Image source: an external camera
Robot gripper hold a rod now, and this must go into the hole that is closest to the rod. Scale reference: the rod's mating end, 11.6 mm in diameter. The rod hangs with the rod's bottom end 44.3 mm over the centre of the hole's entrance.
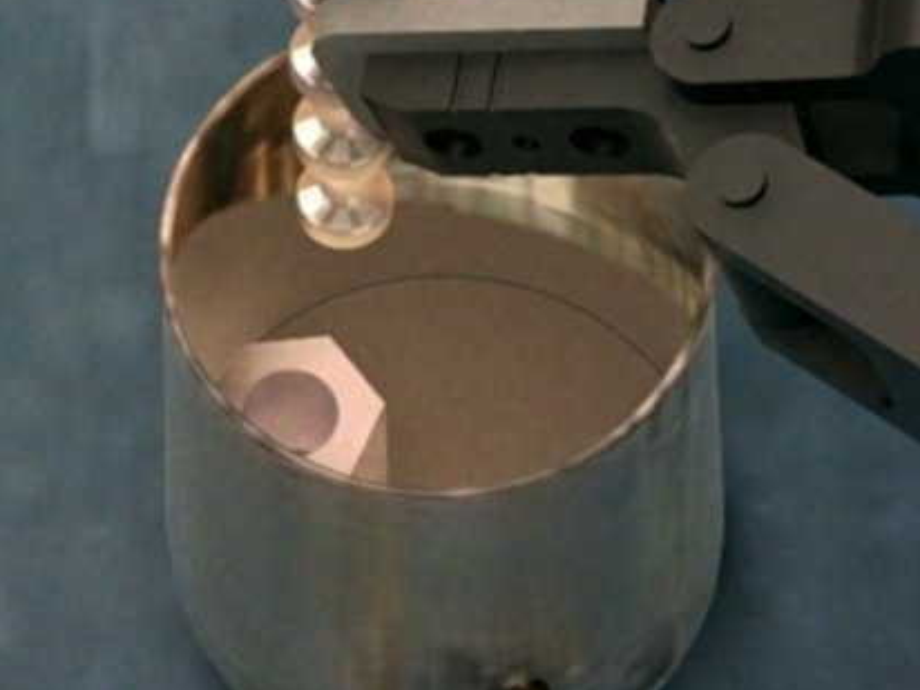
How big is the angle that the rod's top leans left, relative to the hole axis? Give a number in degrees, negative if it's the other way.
0
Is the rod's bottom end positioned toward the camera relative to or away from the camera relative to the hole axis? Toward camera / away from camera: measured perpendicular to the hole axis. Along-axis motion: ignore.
away
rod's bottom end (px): [344, 208]
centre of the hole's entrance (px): [290, 413]
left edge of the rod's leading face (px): [295, 211]
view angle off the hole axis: 26°
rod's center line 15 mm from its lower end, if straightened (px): [342, 145]
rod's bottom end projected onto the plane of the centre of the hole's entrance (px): [350, 376]
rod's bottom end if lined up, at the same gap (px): [280, 248]
